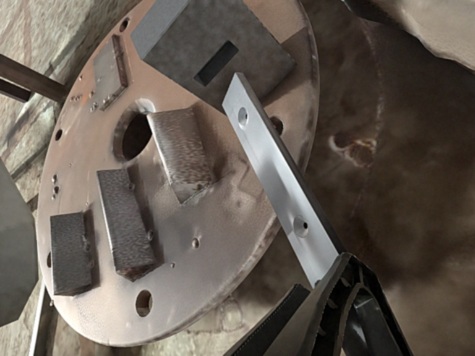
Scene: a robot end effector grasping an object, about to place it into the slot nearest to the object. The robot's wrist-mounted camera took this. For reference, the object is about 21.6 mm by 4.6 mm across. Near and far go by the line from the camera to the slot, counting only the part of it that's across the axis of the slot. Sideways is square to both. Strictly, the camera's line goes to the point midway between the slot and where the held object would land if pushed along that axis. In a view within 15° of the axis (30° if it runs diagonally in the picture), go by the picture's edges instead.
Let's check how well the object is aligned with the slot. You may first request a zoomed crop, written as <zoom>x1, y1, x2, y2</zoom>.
<zoom>140, 0, 360, 220</zoom>
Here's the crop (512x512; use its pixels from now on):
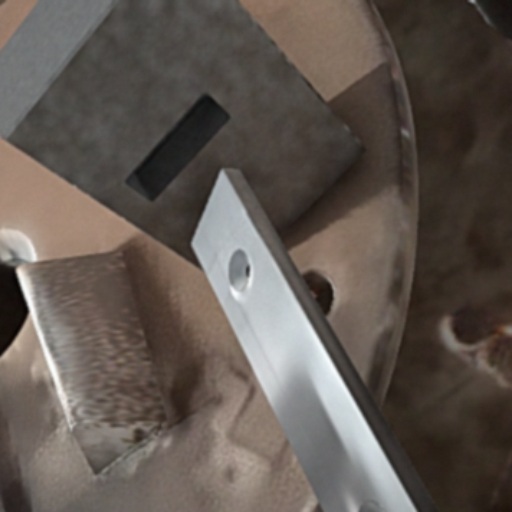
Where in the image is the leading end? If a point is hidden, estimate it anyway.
(213, 207)
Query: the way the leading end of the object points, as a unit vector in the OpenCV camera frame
[-0.36, -0.78, 0.51]
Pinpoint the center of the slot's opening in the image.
(177, 149)
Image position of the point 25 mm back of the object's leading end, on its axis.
(255, 284)
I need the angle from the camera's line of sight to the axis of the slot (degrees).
38
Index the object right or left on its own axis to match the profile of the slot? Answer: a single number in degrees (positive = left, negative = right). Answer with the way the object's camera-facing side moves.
-30
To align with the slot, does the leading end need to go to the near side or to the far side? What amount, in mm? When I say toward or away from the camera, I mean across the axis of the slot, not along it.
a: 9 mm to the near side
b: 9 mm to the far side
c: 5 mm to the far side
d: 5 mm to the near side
a
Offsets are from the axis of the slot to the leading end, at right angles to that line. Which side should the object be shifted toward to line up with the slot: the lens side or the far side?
the lens side
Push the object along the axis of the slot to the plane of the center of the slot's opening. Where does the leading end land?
(193, 177)
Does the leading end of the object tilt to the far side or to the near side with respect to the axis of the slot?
near side
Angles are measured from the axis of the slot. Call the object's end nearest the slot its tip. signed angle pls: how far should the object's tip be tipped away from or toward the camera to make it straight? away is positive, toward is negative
+3°
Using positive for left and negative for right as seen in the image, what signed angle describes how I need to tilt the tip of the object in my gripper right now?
4°
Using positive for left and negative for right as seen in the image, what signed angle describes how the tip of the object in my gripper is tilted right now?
-4°
